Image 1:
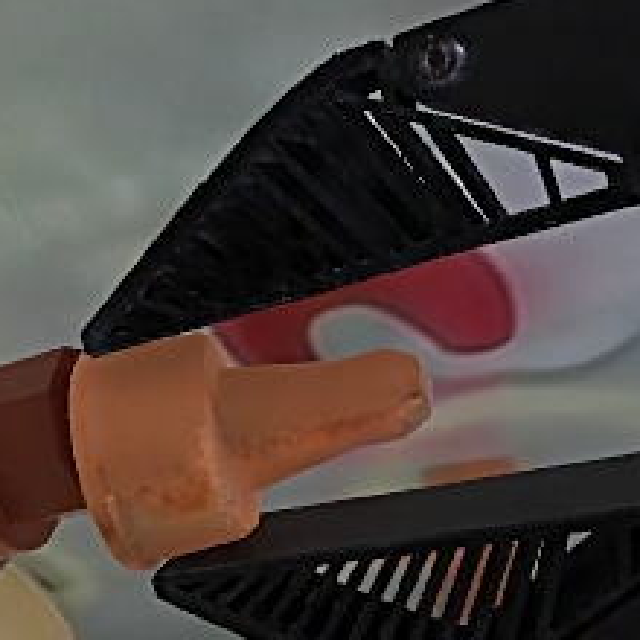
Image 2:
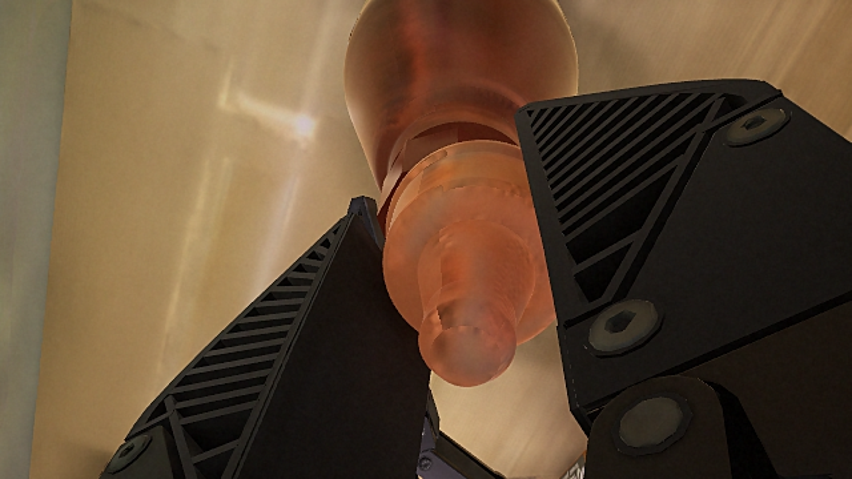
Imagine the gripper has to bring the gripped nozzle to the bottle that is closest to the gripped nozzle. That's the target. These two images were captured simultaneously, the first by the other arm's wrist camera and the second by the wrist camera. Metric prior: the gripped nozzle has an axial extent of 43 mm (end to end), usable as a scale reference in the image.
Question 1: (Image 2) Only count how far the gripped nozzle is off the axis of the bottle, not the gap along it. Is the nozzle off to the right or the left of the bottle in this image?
The right
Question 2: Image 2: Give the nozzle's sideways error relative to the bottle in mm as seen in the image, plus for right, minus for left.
+5.7 mm
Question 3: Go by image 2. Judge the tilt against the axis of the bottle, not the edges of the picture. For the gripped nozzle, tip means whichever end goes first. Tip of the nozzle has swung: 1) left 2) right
2
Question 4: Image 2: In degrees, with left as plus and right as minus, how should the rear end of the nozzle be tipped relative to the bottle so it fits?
-4°
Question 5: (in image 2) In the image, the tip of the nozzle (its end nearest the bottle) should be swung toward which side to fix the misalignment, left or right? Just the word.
left
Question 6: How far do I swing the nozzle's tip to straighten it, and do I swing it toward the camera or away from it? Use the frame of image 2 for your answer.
9°, toward the camera
